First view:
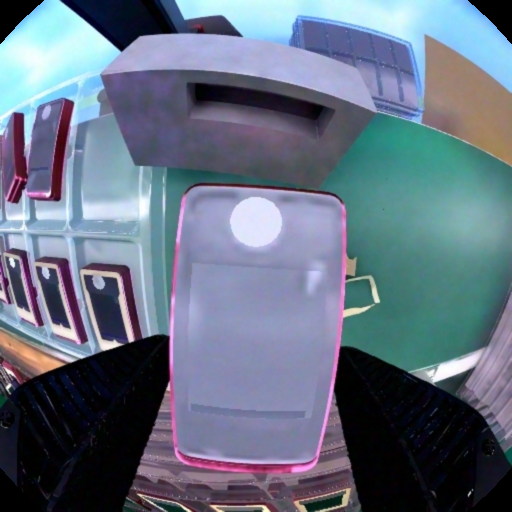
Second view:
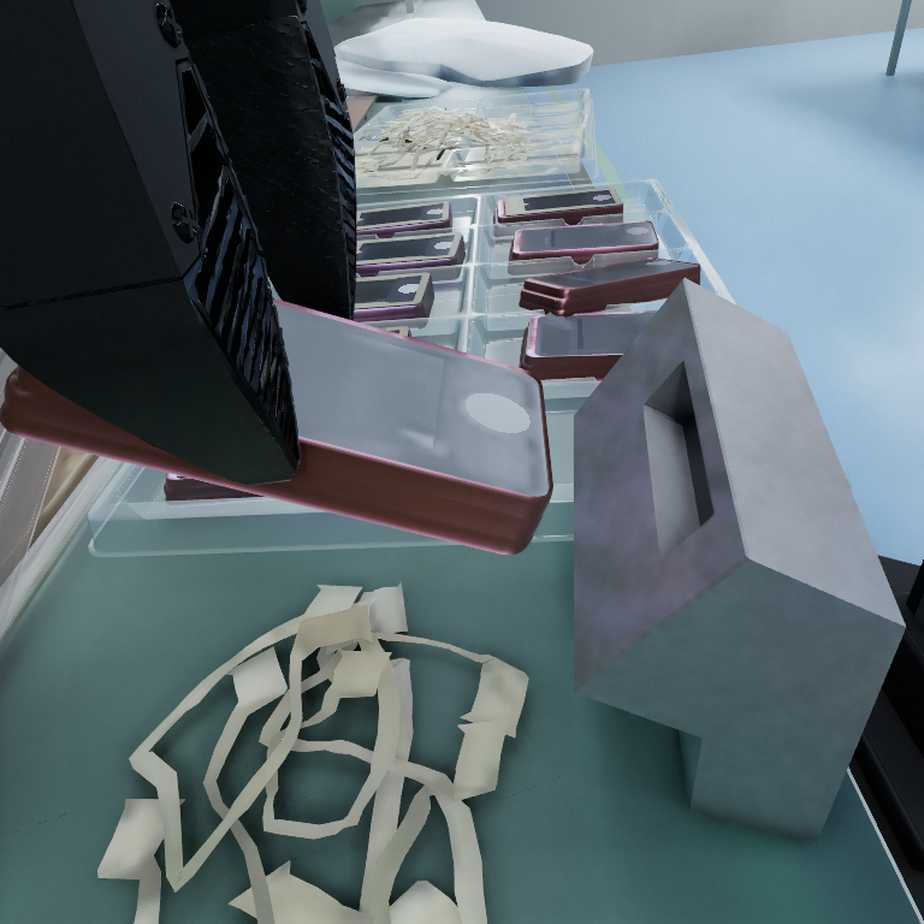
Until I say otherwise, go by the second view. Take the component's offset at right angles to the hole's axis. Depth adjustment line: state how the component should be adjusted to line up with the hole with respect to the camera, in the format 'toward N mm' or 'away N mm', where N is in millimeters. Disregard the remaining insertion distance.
toward 3.0 mm
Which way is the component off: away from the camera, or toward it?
away
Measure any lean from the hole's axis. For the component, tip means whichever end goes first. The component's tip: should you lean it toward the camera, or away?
away
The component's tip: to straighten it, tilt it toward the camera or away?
Away, by 4.2°.
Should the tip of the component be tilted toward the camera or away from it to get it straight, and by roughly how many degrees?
Away from the camera, 4.2°
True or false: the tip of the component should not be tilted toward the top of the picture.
True
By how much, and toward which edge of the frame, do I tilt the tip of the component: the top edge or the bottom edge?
8.8° toward the bottom edge
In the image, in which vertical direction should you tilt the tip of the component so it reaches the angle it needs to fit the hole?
Down
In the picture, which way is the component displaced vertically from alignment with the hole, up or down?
Down
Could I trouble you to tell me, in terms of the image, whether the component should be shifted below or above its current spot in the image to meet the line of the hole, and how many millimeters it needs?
Above, 14.4 mm
